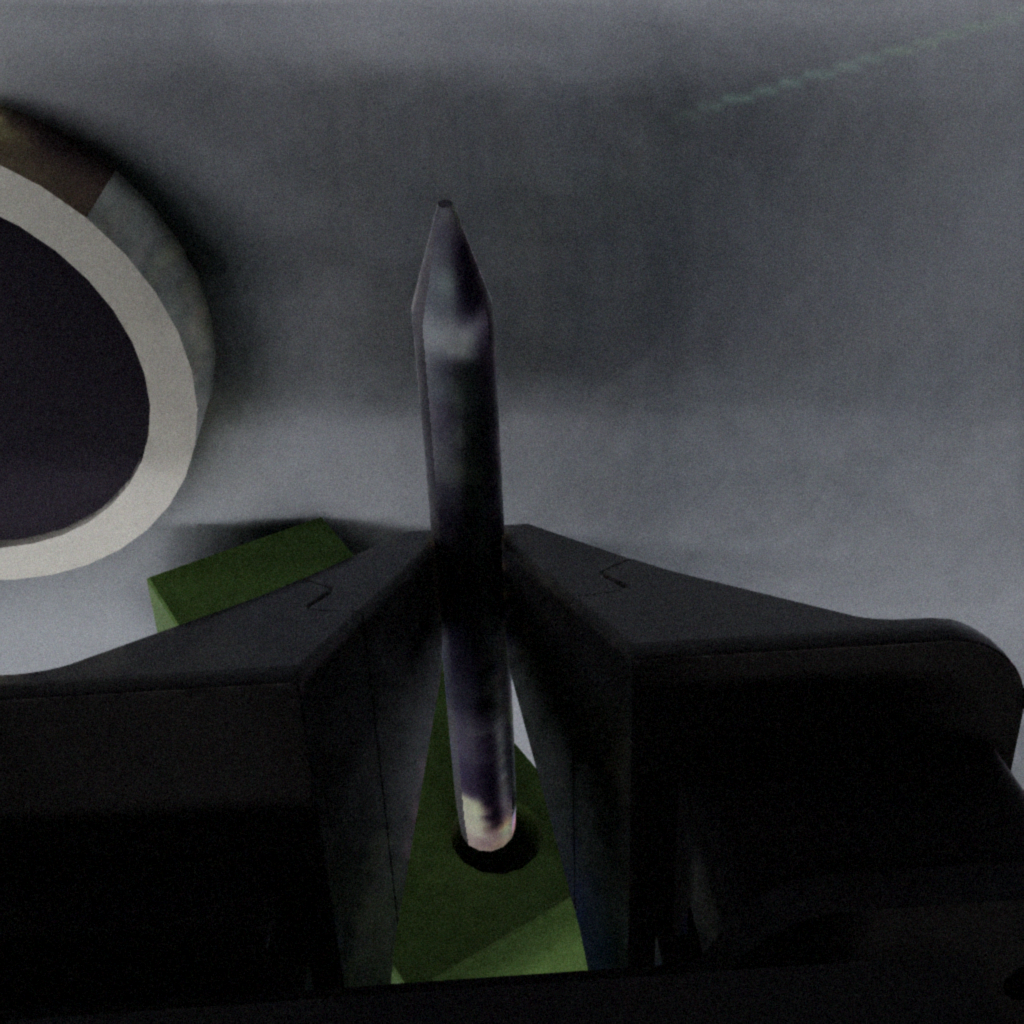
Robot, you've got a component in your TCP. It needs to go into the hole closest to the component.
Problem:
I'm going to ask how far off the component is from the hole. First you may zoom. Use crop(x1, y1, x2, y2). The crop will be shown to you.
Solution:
crop(370, 650, 620, 900)
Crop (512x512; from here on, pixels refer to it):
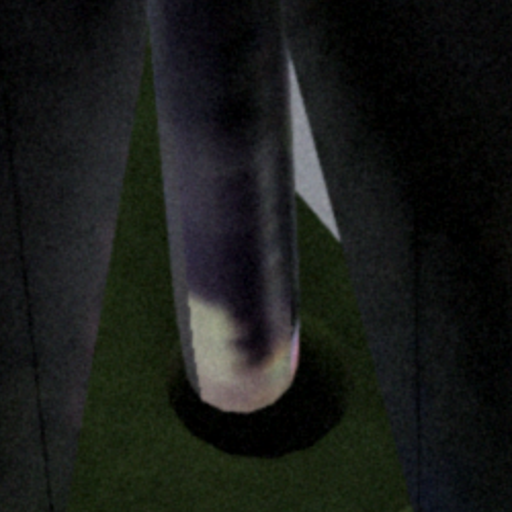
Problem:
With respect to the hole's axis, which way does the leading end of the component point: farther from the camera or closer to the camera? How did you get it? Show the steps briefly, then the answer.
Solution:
If it were straight, the component would be seen about 36° from end-on
It's seen about 29° from end-on
Its back end leans 36 - 29 = 7° closer to the camera, so its leading end points farther from the camera
=> Farther
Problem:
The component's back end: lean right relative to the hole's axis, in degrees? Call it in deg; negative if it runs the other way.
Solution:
-3
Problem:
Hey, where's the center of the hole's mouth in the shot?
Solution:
(259, 376)
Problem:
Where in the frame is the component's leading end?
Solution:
(241, 368)
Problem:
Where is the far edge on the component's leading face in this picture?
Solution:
(244, 317)
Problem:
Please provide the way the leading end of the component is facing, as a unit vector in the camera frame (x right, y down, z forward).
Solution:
[0.02, 0.71, 0.71]
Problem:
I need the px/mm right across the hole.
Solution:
11.7
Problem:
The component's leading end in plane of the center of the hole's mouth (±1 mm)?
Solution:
Yes
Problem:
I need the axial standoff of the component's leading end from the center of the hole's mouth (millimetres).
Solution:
0.6
